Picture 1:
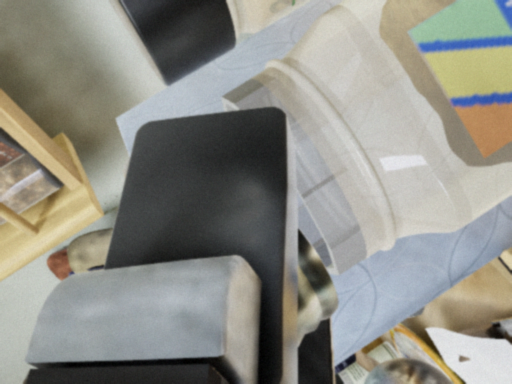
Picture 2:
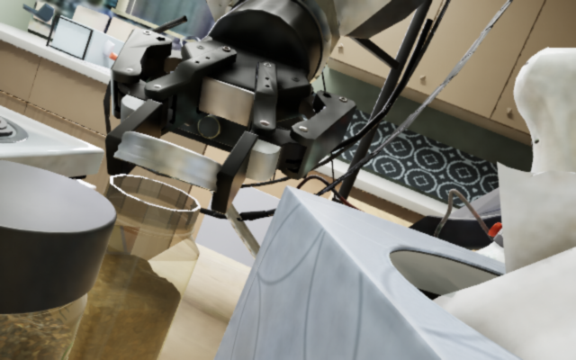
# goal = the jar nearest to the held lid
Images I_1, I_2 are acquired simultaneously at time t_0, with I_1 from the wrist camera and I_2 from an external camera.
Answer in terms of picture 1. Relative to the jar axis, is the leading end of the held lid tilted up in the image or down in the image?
Up

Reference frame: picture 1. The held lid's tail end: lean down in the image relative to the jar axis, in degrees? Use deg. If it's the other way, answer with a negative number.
8.7

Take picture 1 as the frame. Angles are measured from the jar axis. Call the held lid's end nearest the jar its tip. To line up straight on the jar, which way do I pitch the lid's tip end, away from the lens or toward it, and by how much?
Toward the lens, 10.9°

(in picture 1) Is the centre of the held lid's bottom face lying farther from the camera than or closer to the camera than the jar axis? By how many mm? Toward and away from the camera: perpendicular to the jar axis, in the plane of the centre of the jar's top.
Closer, 0.1 mm

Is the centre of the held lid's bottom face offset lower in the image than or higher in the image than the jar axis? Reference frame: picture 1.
Lower

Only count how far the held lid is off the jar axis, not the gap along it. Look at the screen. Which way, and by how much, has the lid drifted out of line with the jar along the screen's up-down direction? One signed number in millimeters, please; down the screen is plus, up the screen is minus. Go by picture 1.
+2.2 mm
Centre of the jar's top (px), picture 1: (277, 187)
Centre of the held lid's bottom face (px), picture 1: (248, 220)
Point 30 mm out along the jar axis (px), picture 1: (136, 277)
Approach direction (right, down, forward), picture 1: [0.84, -0.53, 0.08]
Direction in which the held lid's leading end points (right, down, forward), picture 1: [0.73, -0.63, 0.27]
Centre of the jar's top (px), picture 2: (156, 192)
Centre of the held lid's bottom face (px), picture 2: (167, 175)
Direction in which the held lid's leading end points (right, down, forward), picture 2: [-0.32, 0.94, -0.10]
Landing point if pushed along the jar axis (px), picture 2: (160, 192)
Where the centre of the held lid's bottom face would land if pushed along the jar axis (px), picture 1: (283, 197)
